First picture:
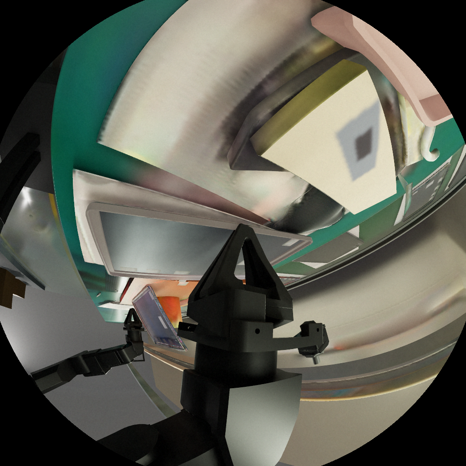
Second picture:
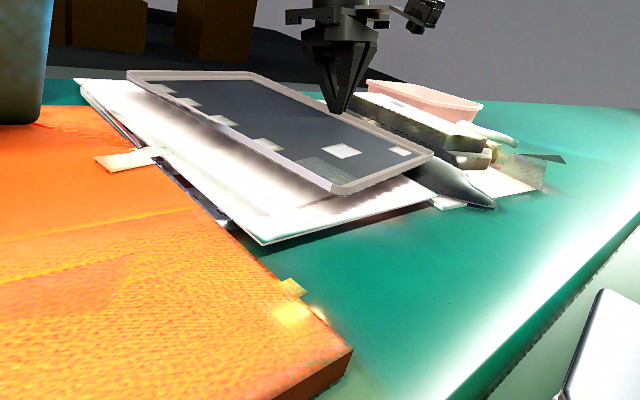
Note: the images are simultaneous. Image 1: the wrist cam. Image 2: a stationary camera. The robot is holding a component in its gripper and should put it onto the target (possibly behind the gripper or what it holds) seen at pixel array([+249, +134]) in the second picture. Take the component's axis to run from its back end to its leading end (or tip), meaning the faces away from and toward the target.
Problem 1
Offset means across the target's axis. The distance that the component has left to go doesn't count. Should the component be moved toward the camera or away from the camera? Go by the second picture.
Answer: toward the camera
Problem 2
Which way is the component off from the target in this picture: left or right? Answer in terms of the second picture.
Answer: right
